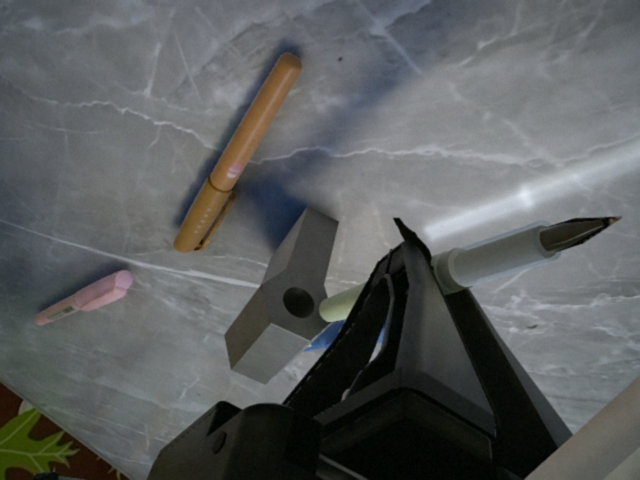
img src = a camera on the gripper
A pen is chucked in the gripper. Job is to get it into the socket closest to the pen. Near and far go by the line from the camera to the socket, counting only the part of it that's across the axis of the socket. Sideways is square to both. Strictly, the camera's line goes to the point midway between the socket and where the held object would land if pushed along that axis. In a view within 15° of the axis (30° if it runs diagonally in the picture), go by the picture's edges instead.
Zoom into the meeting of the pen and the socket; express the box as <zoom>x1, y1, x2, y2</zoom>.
<zoom>250, 240, 400, 390</zoom>
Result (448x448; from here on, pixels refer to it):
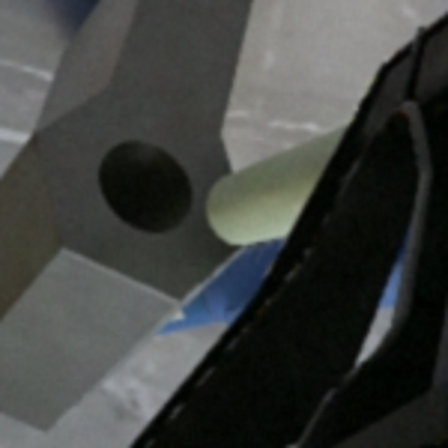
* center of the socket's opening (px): (146, 186)
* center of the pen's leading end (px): (232, 211)
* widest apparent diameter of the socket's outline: 103 px
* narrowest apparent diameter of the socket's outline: 80 px
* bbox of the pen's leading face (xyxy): [202, 177, 262, 245]
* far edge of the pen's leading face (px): (254, 189)
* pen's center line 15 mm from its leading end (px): (286, 194)
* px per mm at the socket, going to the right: 7.2
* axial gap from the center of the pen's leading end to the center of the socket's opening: 5.0 mm
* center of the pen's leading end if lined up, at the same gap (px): (161, 168)
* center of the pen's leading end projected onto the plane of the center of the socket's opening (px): (216, 228)
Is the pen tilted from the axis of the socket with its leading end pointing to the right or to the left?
left
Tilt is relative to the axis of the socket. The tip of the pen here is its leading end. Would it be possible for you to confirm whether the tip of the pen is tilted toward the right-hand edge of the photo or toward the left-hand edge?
It is tilted toward the left-hand edge.
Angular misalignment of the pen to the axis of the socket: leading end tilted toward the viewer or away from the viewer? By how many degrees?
15° away
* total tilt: 19°
